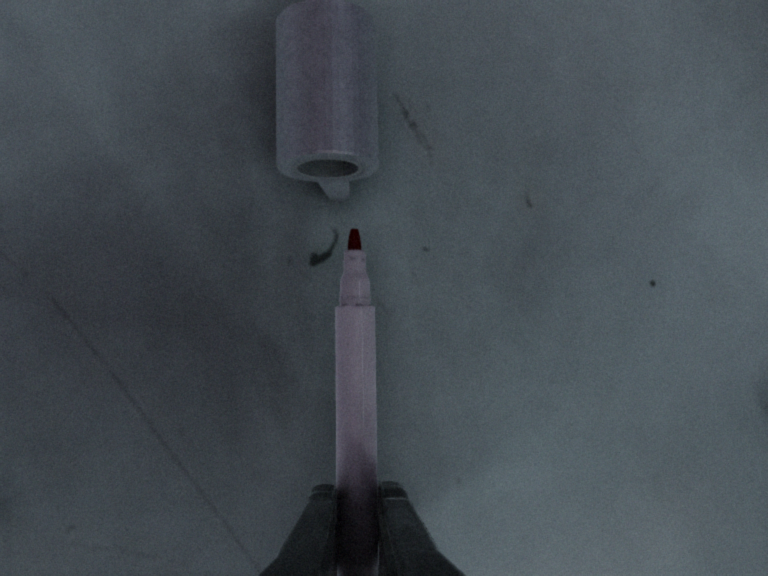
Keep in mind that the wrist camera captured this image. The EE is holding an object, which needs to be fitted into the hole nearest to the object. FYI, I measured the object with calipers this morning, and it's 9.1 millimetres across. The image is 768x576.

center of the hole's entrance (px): (328, 168)
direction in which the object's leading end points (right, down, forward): [-0.01, -1.00, 0.10]
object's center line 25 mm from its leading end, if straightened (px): (356, 336)
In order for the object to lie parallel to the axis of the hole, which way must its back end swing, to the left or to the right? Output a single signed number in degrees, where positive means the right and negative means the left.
0
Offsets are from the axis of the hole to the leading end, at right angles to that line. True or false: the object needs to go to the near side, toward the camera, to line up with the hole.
False
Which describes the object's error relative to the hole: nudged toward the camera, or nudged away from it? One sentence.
It's nudged toward the camera.
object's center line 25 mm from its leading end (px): (355, 336)
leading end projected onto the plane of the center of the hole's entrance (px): (353, 165)
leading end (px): (354, 228)
